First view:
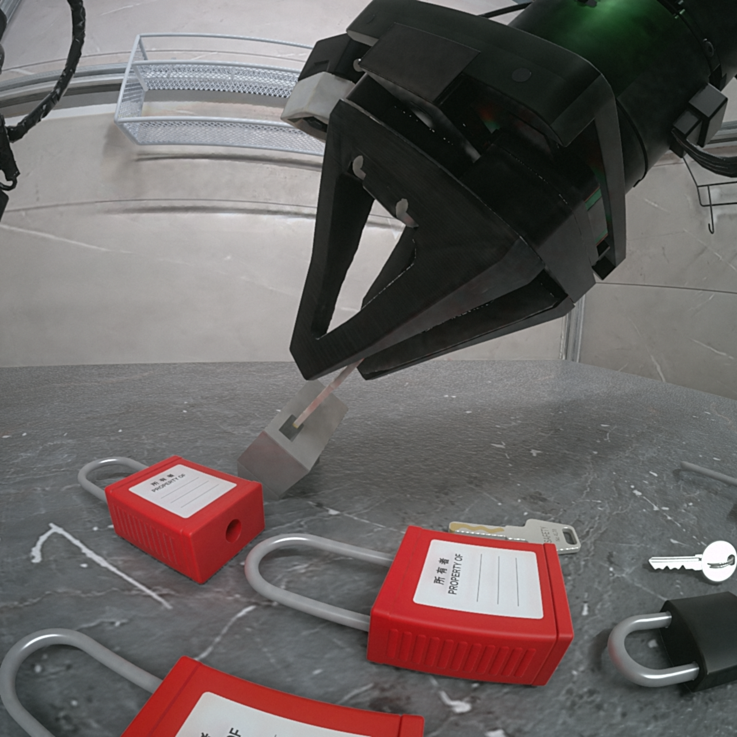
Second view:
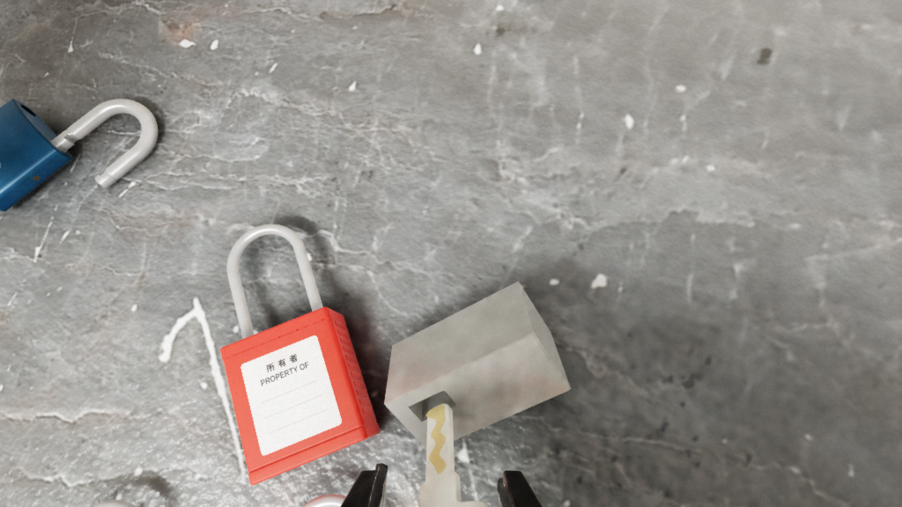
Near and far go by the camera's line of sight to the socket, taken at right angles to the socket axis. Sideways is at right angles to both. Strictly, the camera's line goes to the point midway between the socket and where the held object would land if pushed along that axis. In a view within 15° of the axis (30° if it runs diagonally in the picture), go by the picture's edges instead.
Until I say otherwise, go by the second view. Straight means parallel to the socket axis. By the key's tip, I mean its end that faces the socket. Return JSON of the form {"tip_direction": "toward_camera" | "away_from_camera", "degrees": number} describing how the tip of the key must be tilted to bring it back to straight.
{"tip_direction": "toward_camera", "degrees": 1.7}
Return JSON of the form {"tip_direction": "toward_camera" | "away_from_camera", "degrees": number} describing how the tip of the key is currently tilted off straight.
{"tip_direction": "away_from_camera", "degrees": 1.7}
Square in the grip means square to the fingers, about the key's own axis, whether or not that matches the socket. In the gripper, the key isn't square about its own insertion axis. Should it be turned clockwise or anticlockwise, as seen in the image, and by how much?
clockwise, 31.0°
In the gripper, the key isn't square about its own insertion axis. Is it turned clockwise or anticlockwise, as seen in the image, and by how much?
anticlockwise, 31.0°
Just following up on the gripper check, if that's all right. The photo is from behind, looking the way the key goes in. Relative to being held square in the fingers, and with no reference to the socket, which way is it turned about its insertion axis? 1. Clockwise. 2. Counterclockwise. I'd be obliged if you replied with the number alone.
2
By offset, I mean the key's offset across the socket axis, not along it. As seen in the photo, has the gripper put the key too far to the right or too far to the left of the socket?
It has put it too far to the right.
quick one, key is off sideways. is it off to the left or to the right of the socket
to the right
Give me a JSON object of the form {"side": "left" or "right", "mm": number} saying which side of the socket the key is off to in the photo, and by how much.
{"side": "right", "mm": 1.8}
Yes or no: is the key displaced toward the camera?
Yes
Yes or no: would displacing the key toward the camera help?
No
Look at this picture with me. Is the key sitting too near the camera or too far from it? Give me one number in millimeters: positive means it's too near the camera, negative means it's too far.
+0.7 mm
